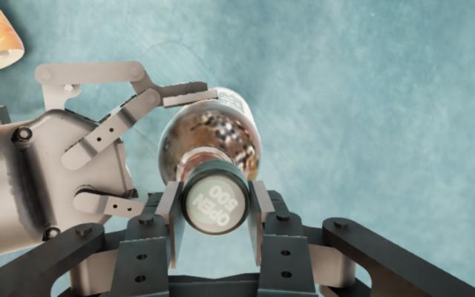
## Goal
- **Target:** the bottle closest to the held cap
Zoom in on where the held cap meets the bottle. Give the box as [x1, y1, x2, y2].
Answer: [170, 140, 290, 260]
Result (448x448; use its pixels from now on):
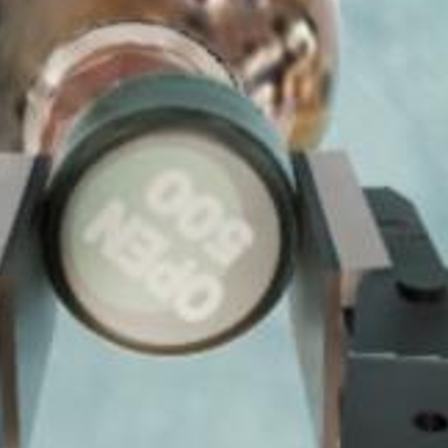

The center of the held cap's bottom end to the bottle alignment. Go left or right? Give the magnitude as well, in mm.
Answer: 6 mm left

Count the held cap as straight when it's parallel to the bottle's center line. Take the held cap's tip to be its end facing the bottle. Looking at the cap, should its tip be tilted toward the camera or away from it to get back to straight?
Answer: toward

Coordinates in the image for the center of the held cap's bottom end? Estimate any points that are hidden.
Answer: (173, 184)

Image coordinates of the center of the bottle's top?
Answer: (126, 176)

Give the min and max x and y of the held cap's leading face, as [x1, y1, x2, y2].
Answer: [54, 69, 290, 296]

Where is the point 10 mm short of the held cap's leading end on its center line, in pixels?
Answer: (172, 212)

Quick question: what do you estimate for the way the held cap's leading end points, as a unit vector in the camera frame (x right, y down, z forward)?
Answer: [-0.05, -0.21, 0.98]

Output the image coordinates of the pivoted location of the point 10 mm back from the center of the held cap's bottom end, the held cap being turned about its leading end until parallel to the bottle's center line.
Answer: (170, 215)

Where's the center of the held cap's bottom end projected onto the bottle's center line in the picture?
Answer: (124, 185)

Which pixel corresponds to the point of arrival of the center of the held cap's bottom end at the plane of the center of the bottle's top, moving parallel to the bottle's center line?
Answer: (173, 175)

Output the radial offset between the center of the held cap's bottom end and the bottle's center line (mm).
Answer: 6

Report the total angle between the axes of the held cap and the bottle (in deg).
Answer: 3
